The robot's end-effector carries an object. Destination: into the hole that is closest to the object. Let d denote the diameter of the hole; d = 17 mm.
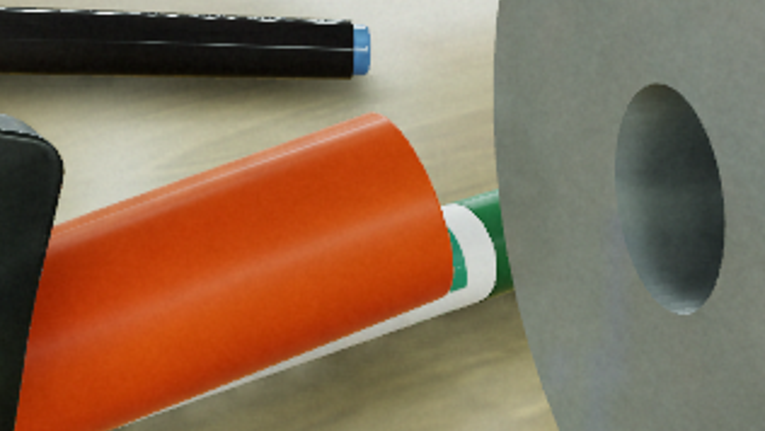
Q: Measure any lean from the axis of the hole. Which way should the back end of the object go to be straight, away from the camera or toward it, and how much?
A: Toward the camera, 2.9 degrees.

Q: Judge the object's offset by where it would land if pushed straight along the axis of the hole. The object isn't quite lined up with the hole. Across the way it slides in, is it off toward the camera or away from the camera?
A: away

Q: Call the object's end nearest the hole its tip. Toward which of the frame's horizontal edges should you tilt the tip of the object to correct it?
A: Toward the bottom edge

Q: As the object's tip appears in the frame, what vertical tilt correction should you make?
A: Tip tilted down

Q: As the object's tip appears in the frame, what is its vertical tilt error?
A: Tip tilted up

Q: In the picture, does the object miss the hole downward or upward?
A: It misses upward in the picture.
